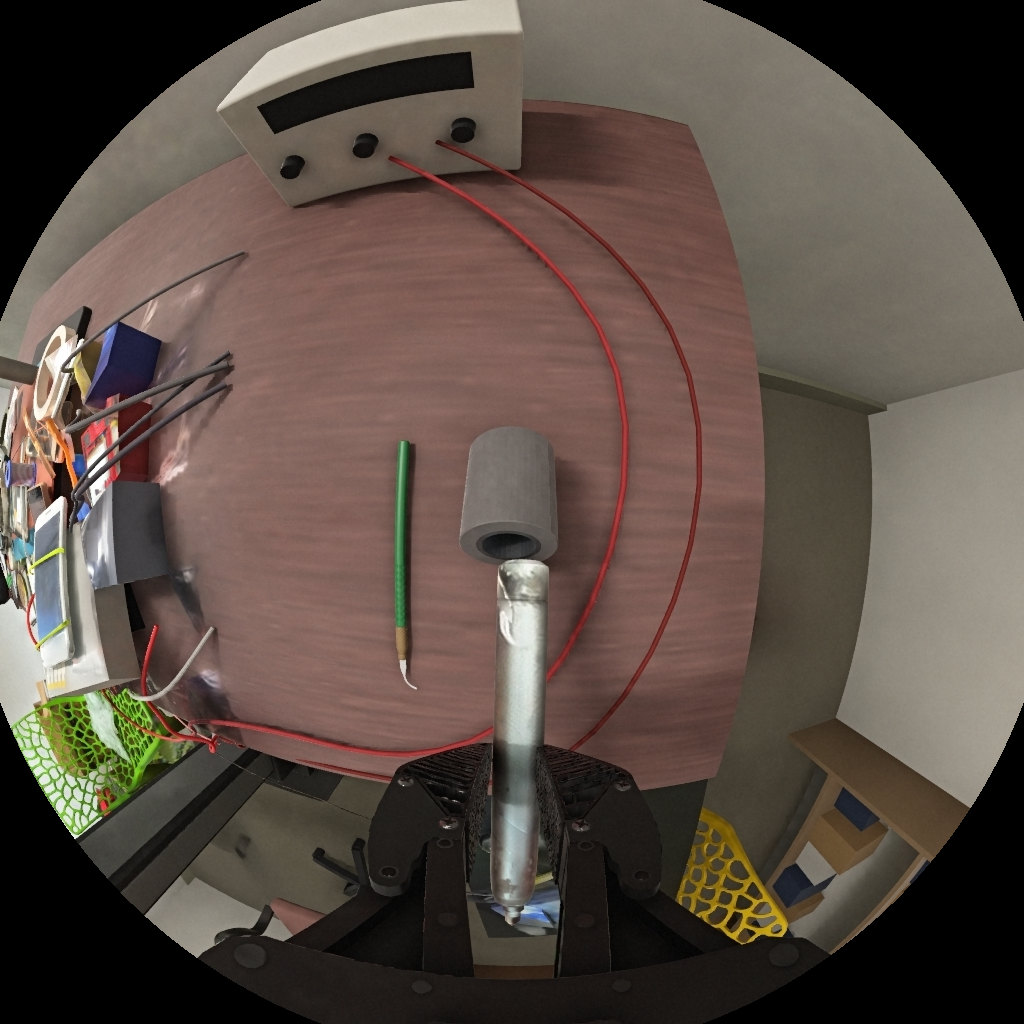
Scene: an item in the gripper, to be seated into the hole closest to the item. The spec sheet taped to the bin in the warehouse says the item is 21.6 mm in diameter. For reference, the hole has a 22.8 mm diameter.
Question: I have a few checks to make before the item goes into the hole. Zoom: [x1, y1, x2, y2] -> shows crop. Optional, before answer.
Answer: [340, 520, 630, 810]
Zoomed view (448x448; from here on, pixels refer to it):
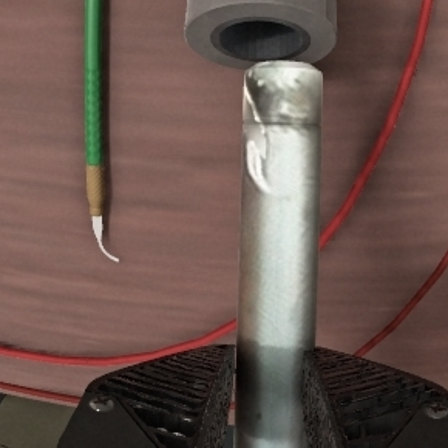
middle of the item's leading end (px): [283, 64]
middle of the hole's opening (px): [260, 41]
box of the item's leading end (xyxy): [248, 59, 318, 69]
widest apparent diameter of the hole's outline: 84 px
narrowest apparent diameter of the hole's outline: 38 px
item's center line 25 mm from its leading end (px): [281, 155]
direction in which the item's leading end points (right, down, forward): [0.03, -0.96, 0.27]
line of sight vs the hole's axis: 63°
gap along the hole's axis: 4 mm
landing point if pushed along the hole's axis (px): [284, 51]
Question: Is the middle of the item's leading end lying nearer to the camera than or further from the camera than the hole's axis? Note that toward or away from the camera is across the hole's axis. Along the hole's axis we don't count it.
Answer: further
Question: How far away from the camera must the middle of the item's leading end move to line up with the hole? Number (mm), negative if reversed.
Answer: -6
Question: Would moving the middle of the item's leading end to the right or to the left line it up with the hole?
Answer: left
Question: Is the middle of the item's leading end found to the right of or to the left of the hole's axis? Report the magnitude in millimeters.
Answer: 7 mm right
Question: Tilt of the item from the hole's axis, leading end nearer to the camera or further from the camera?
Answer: nearer
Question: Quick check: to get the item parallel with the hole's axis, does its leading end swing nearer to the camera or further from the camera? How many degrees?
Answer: 17° further
